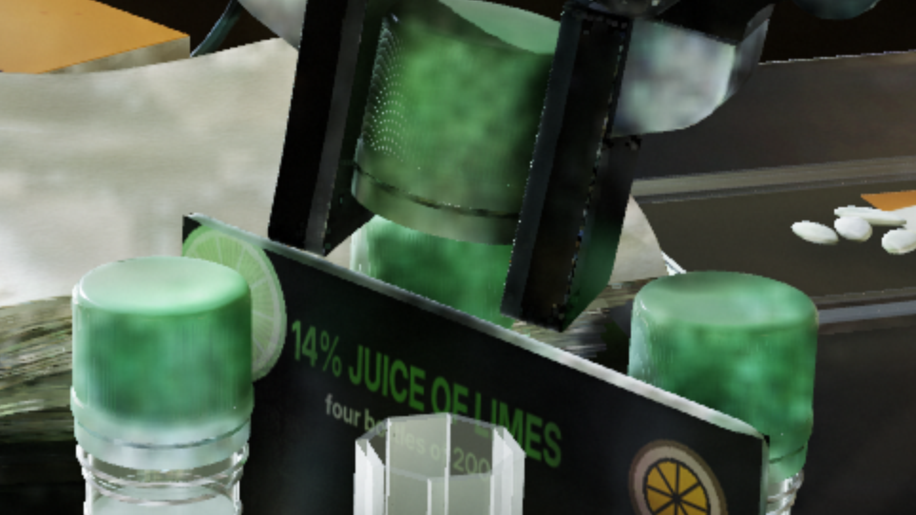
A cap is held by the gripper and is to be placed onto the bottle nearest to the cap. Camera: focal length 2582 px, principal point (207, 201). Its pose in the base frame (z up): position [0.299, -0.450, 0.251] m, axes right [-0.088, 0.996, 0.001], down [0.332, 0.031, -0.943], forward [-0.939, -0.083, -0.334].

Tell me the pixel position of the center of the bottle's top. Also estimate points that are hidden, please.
(439, 446)
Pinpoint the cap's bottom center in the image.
(452, 207)
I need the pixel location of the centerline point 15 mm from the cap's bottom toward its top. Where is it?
(477, 87)
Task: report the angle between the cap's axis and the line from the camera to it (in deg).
73
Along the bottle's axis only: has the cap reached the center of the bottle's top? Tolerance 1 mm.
no
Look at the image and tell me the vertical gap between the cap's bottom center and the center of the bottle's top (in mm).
31.3
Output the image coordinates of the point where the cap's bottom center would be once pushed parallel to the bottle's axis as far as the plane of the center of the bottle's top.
(444, 447)
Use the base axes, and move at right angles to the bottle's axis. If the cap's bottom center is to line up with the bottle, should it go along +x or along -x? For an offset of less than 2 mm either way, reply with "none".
none
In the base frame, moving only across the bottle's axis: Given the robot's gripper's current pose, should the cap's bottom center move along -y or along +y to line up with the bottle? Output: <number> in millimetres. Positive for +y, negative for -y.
-0.6
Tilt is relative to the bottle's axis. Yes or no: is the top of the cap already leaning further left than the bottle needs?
no
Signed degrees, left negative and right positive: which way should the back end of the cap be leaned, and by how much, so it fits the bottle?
-9°
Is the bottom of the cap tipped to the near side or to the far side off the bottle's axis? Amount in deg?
2 degrees to the near side
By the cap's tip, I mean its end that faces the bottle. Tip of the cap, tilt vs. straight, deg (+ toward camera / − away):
2°
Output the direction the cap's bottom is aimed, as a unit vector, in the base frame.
[0.03, -0.16, -0.99]
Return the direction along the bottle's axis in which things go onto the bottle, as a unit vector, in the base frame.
[0.00, 0.00, -1.00]
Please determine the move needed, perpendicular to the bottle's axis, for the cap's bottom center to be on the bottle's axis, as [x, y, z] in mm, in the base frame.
[-0.1, -0.6, 0.0]
